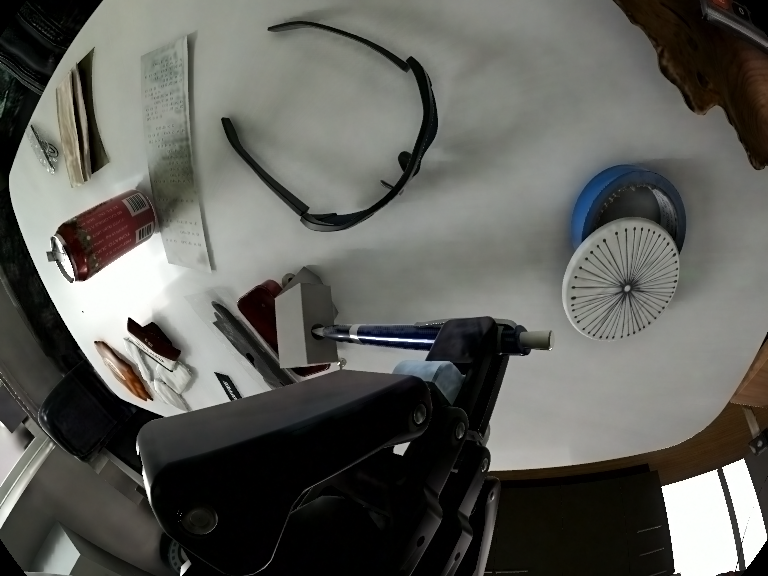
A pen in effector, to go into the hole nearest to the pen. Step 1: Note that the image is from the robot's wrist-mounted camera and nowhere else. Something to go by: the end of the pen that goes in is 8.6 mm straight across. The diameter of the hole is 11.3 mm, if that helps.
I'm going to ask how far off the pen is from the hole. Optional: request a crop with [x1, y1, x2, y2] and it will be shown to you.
[250, 280, 350, 380]
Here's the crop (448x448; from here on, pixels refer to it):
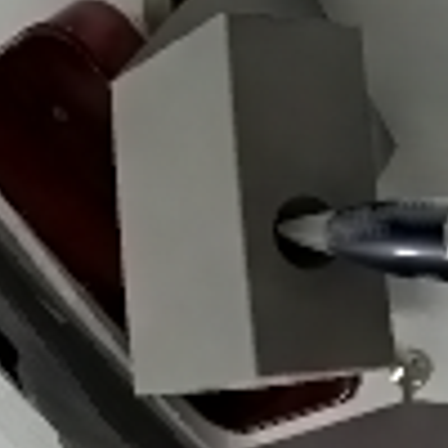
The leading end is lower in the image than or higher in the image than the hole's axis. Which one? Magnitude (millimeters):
1.6 mm higher
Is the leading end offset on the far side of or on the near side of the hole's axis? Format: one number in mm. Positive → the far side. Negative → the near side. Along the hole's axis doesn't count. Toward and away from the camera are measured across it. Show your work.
Leading end at [282, 229], hole at [307, 232]
Gap along the axis ≈ 2.2 mm
Pushed straight in, it lands at [275, 231]
Its miss has a component of 30.5 px to the near side
Scale that way ≈ 5.85 px/mm
Offset = 30.5 / 5.85 = 5.2 mm
Answer: -5.2
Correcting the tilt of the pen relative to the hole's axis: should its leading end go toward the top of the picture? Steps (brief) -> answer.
Leading end at [282, 229]
30 mm back along its center line: [404, 237]
If it were straight, that would be at [396, 192]
The difference has a component of 45.7 px toward the bottom of the picture
At about 7.91 px/mm, that's 45.7 / 7.91 = 5.8 mm
Its rear end leans asin(5.8 / 30) = 11° that way, so its leading end points toward the top of the picture
Answer: No
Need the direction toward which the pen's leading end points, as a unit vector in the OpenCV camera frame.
[-0.69, 0.07, 0.72]
